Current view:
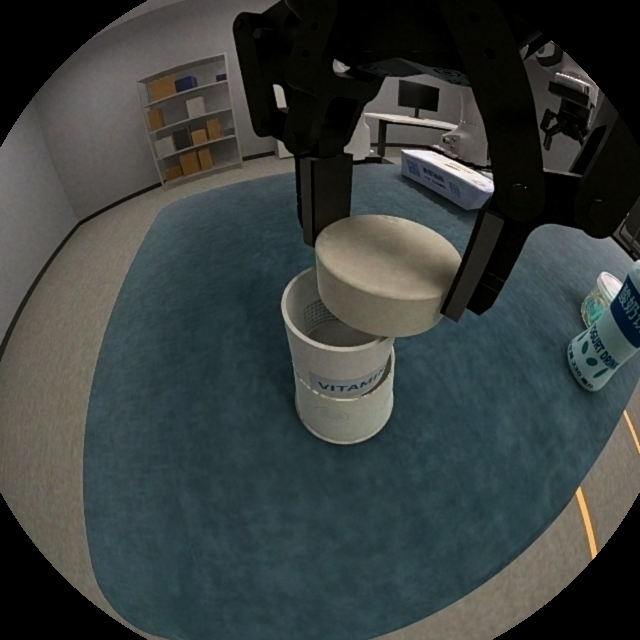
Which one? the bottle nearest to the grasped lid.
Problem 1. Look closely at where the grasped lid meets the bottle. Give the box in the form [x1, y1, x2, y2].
[230, 140, 530, 440]
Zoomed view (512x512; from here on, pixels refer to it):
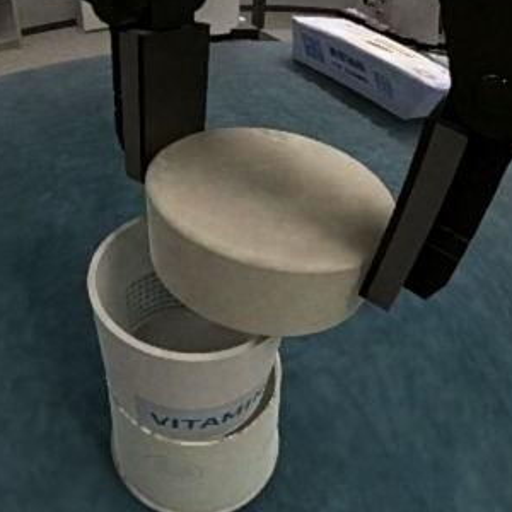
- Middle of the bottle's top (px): (192, 271)

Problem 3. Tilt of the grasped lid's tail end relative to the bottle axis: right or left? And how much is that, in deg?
Right, 1°

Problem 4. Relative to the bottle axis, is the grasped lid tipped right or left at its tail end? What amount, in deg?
Right, 1°
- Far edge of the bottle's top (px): (205, 207)

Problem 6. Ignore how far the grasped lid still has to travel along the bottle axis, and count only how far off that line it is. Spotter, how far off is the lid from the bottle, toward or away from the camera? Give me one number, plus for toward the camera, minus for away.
-7.5 mm

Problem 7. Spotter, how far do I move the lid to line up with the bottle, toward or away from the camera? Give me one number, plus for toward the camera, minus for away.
+7.5 mm

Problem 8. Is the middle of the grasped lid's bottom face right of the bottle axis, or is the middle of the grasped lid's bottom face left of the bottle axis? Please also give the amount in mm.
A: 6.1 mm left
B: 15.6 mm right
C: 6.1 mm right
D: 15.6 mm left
B

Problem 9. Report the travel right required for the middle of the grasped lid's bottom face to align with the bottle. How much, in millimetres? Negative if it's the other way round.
-15.6
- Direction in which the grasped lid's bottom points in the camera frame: [0.01, 0.67, 0.74]
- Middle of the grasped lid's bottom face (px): (262, 248)

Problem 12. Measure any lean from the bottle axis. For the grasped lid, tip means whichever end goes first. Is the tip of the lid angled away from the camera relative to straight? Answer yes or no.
no

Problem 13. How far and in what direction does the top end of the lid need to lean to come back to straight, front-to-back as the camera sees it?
3° toward the camera
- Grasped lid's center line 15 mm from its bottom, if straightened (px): (272, 197)
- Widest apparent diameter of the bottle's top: 208 px
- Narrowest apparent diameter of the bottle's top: 153 px
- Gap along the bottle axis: 3.0 mm
